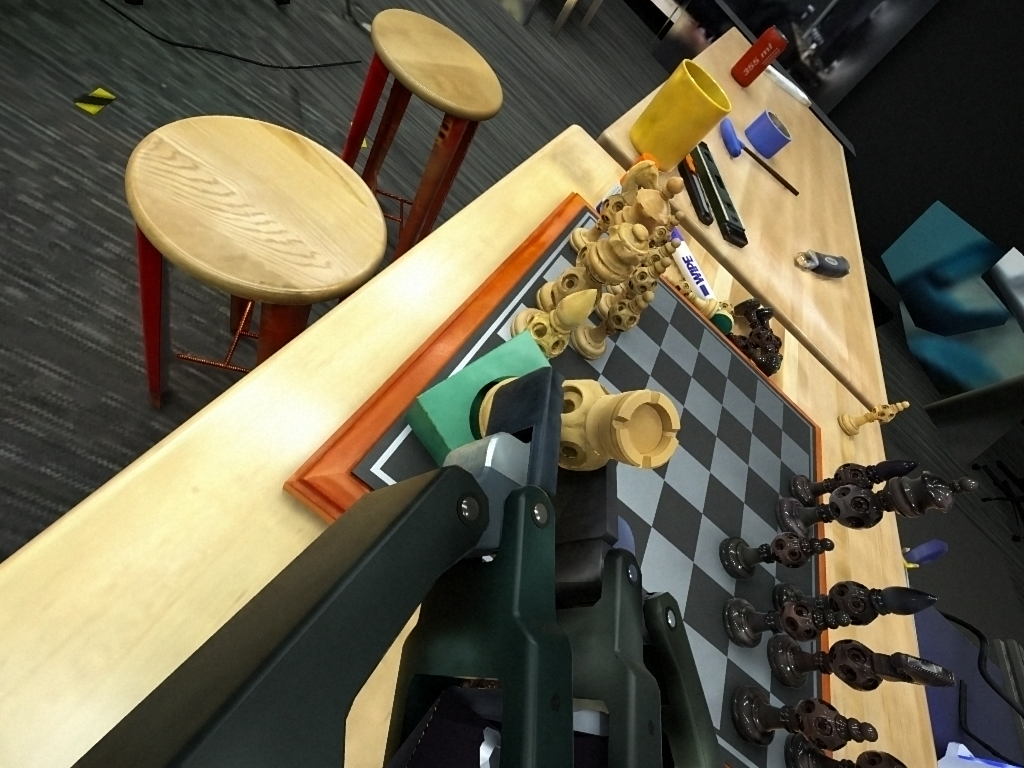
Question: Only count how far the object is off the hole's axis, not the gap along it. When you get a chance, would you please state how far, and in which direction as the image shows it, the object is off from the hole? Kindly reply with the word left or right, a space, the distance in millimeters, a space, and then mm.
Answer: left 0.9 mm

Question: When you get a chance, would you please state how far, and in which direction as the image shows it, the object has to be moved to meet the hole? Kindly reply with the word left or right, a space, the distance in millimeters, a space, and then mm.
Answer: right 0.9 mm

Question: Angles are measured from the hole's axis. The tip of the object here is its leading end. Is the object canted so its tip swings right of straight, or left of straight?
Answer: Left
